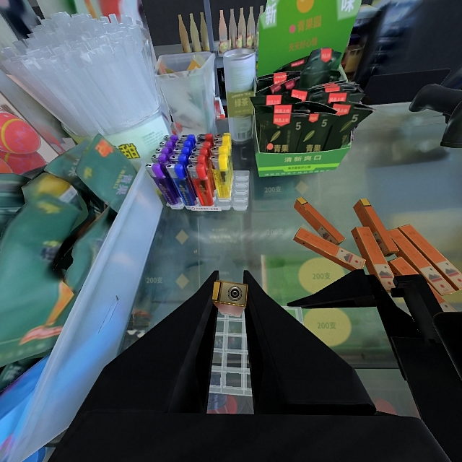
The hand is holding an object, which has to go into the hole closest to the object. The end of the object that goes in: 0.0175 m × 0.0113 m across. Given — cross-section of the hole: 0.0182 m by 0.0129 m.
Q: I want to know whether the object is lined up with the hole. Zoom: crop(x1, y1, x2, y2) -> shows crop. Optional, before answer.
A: crop(170, 250, 270, 350)
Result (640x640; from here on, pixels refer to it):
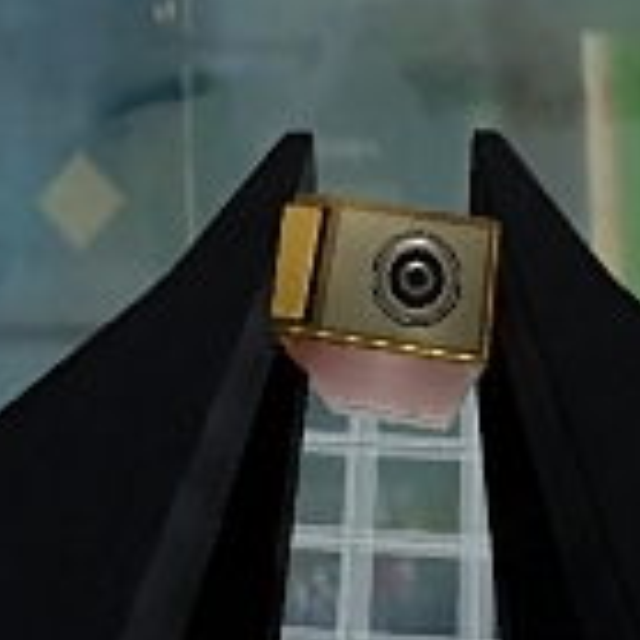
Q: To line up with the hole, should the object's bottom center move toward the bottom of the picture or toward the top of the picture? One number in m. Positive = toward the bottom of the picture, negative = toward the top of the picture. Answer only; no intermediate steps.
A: 0.000
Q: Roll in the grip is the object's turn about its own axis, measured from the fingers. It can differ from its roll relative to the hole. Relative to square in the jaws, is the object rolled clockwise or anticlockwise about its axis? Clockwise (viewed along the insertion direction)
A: Clockwise
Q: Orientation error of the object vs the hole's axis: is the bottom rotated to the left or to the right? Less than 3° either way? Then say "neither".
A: Left
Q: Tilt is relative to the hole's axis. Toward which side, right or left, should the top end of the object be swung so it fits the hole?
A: left
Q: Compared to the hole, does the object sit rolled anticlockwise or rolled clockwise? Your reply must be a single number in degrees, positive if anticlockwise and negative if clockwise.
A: -6
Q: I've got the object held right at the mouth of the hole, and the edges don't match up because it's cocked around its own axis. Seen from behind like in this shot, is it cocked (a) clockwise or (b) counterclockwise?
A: a
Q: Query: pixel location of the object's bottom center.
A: (394, 379)
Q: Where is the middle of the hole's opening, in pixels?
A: (416, 394)
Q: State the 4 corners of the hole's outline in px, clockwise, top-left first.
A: (362, 350), (471, 352), (472, 441), (359, 437)
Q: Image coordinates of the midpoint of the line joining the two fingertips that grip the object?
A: (393, 175)
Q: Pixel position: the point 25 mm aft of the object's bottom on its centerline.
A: (393, 358)
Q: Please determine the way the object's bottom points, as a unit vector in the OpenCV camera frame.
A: [0.01, 0.52, 0.86]
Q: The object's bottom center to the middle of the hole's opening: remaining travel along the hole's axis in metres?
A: Hard to tell when looking along the axis: about 0.011 to 0.030 m. A look from the side would help.
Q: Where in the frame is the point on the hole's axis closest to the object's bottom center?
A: (408, 381)
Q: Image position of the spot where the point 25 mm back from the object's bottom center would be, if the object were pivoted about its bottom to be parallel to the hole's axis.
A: (380, 357)
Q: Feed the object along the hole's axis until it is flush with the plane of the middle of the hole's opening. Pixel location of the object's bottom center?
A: (403, 393)
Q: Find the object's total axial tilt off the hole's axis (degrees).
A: 4
